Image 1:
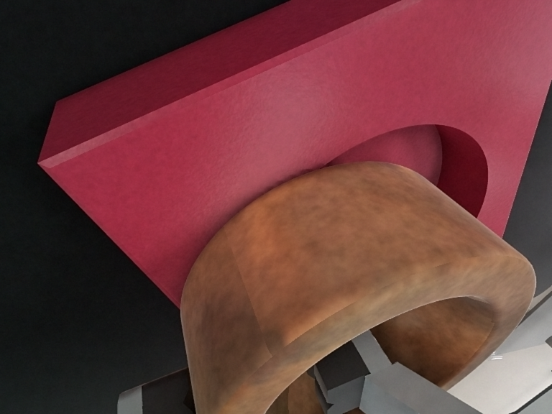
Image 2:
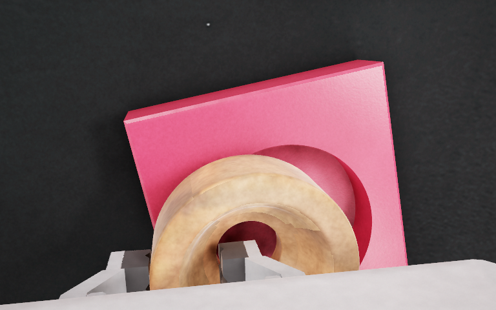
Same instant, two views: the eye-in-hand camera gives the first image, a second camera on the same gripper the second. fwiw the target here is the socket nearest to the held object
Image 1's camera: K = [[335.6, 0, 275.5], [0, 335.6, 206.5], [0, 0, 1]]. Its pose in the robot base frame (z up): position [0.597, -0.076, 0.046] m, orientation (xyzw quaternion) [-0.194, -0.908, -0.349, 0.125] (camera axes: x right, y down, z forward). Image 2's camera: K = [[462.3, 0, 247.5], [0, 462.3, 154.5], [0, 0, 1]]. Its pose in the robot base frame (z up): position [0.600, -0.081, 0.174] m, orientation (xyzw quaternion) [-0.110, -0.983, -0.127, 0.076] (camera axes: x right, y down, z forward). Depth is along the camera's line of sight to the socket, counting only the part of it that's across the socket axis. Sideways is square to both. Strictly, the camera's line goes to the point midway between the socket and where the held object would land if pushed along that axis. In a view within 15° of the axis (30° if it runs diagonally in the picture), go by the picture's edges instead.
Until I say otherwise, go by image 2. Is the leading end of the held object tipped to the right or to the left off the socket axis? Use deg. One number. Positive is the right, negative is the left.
1
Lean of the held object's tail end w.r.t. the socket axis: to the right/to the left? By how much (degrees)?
1° left
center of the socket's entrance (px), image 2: (286, 233)
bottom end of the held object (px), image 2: (245, 242)
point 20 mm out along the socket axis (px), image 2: (299, 253)
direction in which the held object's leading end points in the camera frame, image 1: [-0.34, -0.59, 0.73]
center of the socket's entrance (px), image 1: (374, 250)
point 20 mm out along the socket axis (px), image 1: (420, 304)
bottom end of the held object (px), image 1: (320, 279)
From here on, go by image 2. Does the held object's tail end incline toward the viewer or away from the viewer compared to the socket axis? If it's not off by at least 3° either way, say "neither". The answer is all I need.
neither
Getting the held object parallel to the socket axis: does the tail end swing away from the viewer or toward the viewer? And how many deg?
1° away
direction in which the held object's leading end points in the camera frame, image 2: [-0.16, -0.23, 0.96]
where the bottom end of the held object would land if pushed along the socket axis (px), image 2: (245, 241)
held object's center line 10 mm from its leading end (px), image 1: (336, 307)
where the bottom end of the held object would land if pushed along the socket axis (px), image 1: (318, 276)
